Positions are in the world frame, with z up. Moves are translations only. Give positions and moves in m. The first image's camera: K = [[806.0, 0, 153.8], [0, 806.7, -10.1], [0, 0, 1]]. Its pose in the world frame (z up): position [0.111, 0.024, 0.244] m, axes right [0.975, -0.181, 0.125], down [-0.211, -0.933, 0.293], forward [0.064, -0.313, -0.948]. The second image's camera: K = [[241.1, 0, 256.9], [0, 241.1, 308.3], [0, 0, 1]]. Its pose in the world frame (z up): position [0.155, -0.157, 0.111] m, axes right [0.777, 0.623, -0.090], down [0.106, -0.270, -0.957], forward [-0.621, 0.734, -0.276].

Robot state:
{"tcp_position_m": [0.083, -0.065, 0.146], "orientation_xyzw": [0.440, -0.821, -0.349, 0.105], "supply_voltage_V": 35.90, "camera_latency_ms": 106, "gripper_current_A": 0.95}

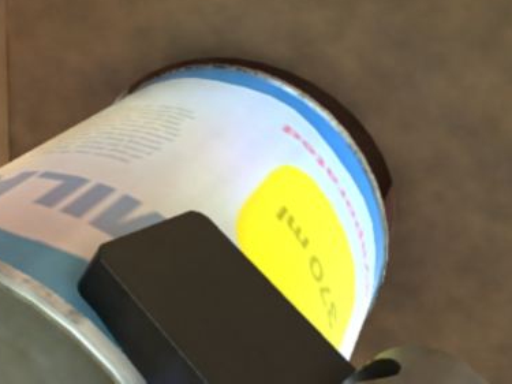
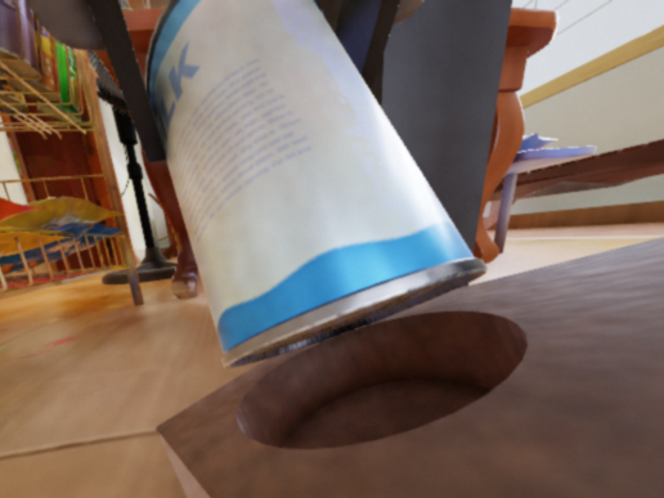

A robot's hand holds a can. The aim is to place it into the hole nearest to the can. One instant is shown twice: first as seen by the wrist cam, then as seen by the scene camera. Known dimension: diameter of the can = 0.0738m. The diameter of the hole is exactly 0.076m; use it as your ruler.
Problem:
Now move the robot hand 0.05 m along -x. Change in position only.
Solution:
[-0.050, 0.000, 0.000]
